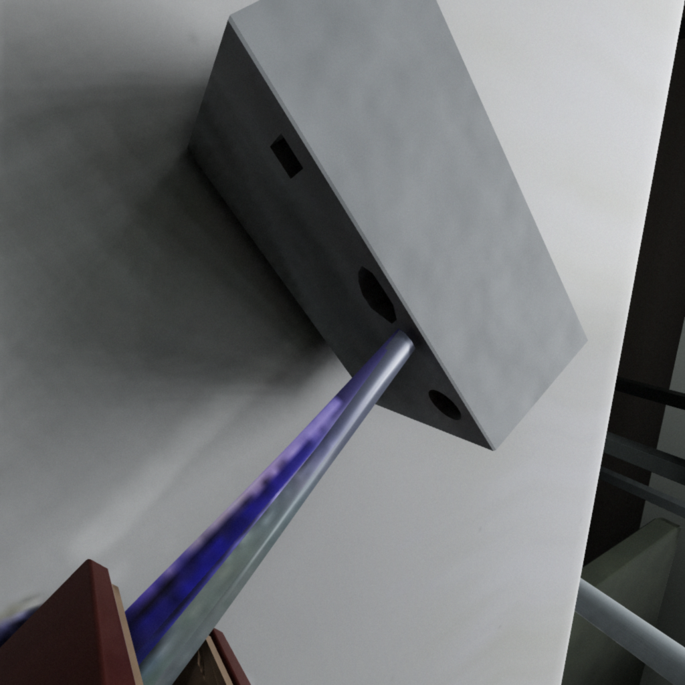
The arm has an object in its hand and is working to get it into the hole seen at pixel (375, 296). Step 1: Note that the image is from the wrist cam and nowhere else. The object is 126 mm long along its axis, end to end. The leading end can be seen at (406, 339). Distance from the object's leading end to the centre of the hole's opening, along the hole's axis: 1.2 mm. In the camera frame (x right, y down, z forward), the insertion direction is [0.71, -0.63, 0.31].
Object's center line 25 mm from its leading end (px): (319, 441)
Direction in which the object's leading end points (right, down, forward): [0.64, -0.70, 0.31]
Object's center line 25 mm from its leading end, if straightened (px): (309, 431)
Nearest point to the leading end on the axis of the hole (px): (370, 300)
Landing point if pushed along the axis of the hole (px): (410, 335)

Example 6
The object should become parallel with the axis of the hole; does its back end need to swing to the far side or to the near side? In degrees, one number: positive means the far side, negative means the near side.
0

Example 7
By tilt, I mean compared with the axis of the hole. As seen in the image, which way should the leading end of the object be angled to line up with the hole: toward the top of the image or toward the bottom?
bottom

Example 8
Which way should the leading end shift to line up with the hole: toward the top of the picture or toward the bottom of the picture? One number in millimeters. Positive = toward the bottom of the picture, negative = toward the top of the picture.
-10.1

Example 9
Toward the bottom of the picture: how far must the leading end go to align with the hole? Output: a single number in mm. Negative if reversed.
-10.1
